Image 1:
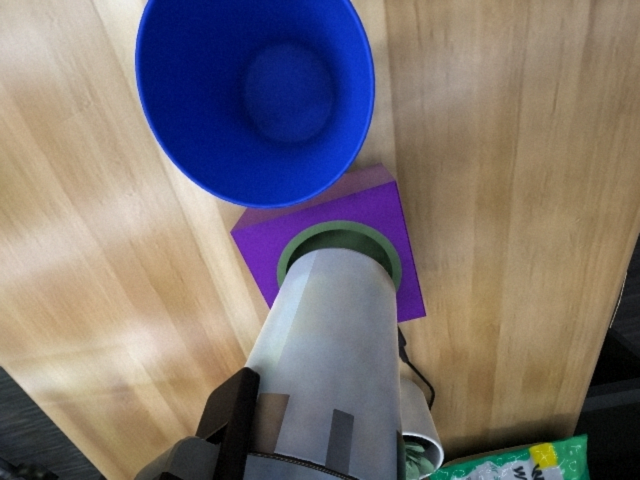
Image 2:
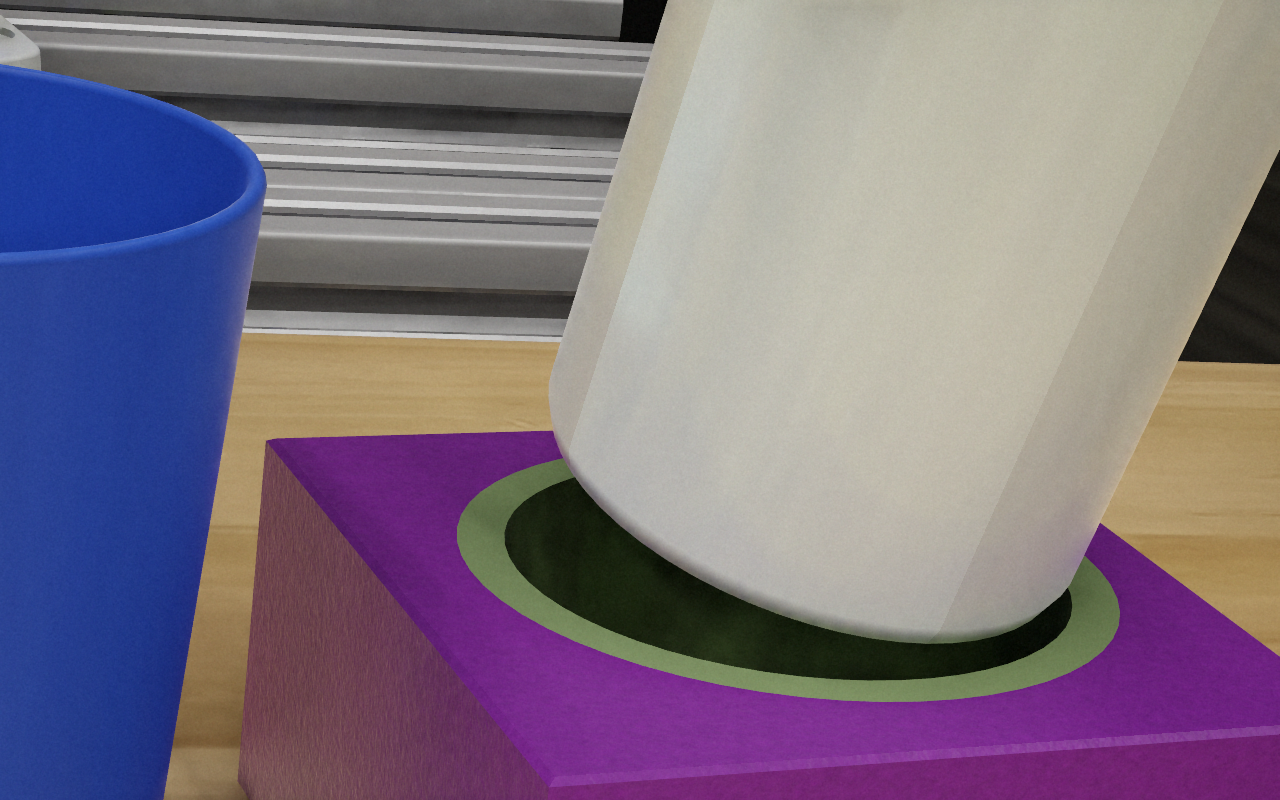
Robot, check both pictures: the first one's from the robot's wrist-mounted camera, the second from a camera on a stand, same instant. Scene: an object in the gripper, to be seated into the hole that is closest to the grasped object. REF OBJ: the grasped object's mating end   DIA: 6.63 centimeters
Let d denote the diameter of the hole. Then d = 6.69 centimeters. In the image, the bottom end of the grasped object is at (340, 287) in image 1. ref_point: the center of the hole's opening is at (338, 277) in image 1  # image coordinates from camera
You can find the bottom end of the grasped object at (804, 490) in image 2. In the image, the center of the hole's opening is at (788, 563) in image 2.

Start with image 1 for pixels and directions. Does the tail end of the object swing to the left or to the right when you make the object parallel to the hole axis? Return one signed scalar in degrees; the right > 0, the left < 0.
11

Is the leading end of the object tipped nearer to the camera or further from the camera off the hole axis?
nearer

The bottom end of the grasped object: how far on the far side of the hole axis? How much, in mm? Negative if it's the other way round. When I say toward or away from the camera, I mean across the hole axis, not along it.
1
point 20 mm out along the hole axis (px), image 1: (340, 297)
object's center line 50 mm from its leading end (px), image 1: (324, 364)
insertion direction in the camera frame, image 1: [0.02, -0.44, 0.90]
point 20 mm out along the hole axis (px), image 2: (810, 403)
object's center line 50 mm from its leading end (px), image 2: (952, 117)
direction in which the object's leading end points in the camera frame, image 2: [-0.30, 0.84, 0.46]
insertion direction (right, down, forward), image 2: [-0.11, 0.94, 0.32]
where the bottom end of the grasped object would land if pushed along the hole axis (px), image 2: (794, 562)
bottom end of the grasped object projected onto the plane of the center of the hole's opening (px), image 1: (339, 279)

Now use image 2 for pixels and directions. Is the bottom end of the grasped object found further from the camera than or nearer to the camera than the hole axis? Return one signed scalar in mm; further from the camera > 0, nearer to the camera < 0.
1
